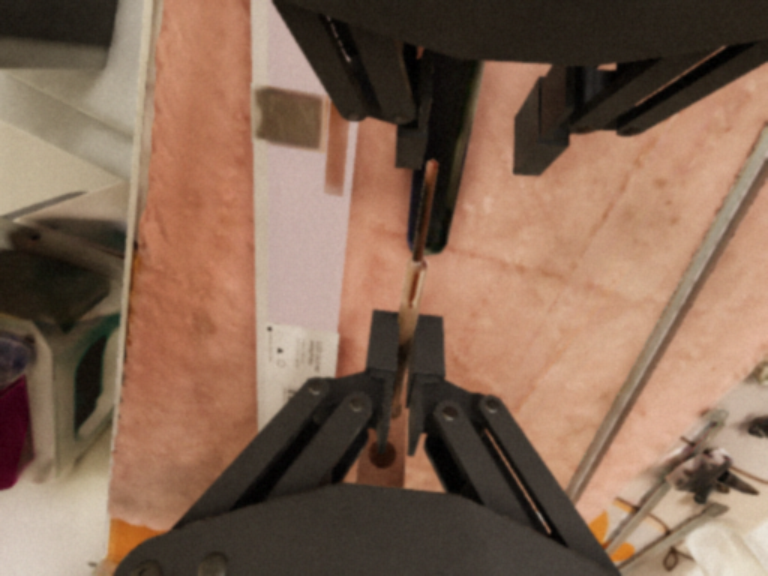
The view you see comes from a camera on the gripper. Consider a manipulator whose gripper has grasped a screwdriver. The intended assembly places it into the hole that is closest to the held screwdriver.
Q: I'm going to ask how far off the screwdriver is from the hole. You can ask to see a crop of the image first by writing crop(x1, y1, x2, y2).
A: crop(320, 340, 470, 490)
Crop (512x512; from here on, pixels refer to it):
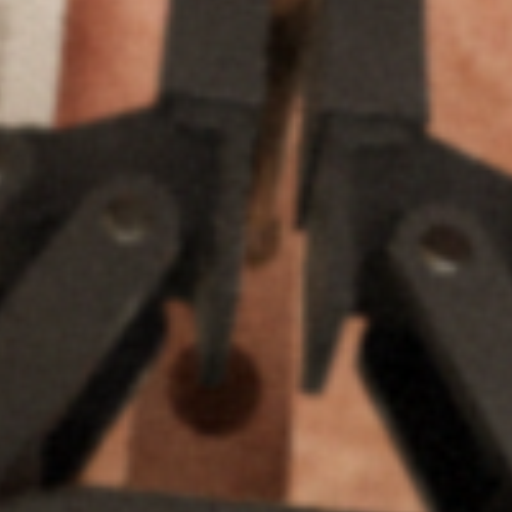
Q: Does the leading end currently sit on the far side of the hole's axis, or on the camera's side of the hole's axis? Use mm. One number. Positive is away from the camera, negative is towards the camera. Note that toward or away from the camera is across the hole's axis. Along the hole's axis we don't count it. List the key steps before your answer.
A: Leading end at (245, 237), hole at (214, 386)
Gap along the axis ≈ 28.9 mm
Pushed straight in, it lands at (223, 360)
Its miss has a component of 26.9 px away from the camera
Scale that way ≈ 8.35 px/mm
Offset = 26.9 / 8.35 = 3.2 mm
So: 3.2
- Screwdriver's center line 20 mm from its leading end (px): (265, 128)
